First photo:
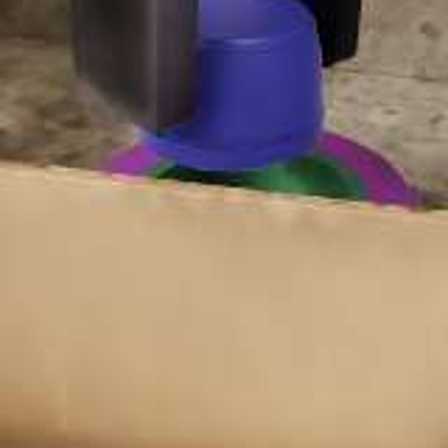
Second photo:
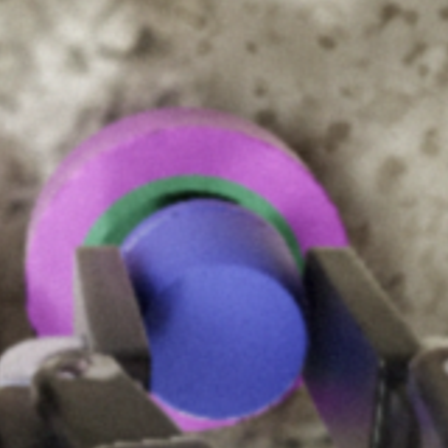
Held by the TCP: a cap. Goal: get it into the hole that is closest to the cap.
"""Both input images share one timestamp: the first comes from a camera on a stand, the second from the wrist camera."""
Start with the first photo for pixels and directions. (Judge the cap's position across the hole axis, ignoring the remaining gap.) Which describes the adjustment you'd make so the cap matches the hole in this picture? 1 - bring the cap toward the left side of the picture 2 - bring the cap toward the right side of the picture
2
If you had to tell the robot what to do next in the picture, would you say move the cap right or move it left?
I'd say move it right.
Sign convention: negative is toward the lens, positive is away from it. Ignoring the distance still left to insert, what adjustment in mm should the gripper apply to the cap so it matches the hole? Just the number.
-3.9
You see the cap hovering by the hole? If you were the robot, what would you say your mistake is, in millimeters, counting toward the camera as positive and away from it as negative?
-3.9 mm
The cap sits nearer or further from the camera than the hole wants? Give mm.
Further, 3.9 mm.
